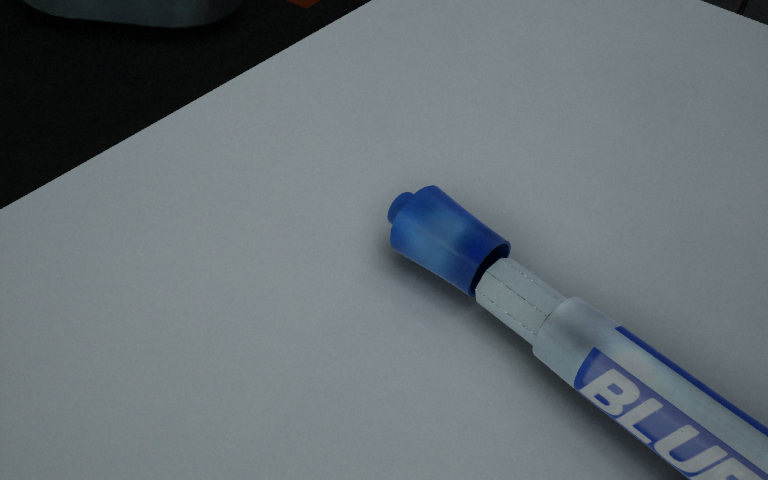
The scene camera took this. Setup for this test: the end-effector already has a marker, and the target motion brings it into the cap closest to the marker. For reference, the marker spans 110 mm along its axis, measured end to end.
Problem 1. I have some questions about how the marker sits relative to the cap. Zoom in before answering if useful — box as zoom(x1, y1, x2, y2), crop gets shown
zoom(450, 210, 680, 440)
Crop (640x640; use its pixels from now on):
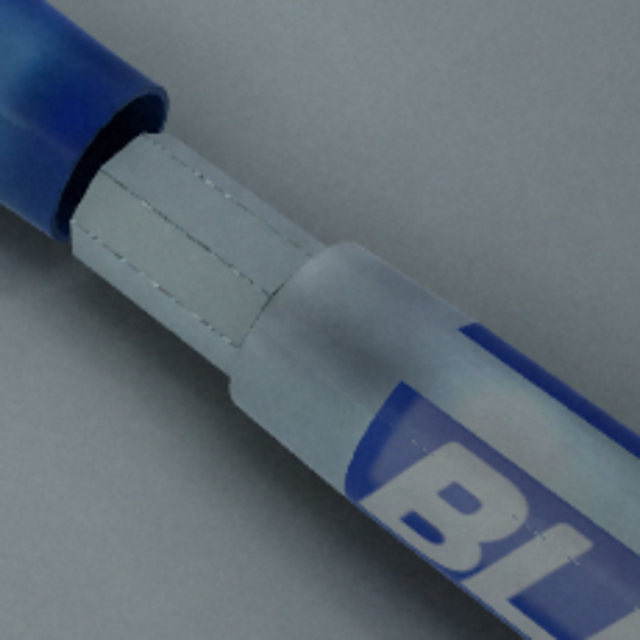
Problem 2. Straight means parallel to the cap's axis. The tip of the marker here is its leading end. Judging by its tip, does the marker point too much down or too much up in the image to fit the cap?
up
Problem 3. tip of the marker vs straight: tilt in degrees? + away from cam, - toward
+6°
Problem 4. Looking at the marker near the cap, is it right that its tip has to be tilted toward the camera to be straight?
Yes
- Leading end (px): (121, 194)
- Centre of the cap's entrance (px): (110, 165)
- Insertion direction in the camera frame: [-0.73, -0.52, 0.45]
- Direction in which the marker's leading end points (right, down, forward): [-0.66, -0.52, 0.53]
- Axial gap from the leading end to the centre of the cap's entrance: 2.1 mm
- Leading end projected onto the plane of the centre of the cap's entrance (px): (101, 180)
